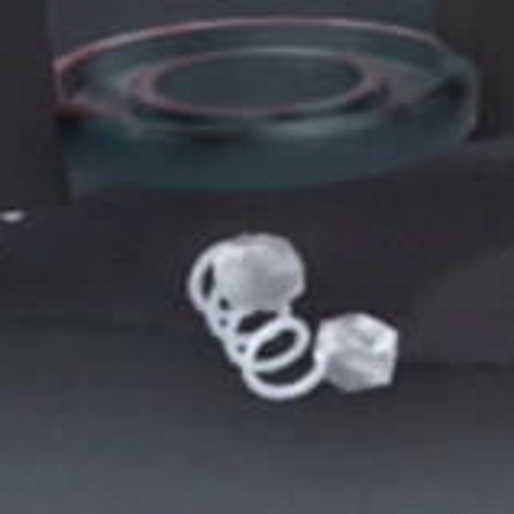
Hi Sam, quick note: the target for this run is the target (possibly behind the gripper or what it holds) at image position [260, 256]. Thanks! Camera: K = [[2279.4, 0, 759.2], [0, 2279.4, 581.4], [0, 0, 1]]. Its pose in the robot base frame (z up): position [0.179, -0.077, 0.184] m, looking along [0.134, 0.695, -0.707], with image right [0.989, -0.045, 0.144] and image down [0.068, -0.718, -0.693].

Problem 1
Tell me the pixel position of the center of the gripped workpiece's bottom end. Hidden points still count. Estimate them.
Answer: (262, 124)

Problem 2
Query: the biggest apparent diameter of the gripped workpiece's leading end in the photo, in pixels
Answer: 433 px

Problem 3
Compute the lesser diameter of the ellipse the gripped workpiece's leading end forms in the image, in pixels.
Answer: 121 px

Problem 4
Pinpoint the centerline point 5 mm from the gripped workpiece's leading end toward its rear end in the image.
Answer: (258, 79)

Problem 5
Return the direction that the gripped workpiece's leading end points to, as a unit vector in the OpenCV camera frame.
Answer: [-0.01, 0.89, 0.47]

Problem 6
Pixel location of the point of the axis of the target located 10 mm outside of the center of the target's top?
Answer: (259, 186)

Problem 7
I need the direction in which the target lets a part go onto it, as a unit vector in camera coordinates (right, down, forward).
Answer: [-0.14, 0.69, 0.71]

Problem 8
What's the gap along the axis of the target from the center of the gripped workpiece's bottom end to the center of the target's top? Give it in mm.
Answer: 17.9 mm

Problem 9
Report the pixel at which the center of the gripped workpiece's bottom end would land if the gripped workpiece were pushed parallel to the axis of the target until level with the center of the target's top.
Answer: (263, 252)

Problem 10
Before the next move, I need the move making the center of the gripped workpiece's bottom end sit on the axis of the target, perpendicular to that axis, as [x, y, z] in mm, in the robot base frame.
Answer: [-0.4, -0.7, 0.0]

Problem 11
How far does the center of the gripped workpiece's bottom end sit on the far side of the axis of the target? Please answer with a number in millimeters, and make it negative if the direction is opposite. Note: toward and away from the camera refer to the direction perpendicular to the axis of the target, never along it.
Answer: 0.7

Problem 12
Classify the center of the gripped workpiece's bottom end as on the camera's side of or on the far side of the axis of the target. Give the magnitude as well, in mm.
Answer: Far side, 0.7 mm

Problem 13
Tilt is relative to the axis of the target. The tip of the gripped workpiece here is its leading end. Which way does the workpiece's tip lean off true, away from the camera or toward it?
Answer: Toward

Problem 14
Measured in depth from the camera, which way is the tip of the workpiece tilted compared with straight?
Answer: Toward the camera

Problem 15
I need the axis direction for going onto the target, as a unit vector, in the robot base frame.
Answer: [0.00, 0.00, -1.00]

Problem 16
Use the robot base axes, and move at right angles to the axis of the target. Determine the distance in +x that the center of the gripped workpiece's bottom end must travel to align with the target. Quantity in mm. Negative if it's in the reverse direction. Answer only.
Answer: -0.4
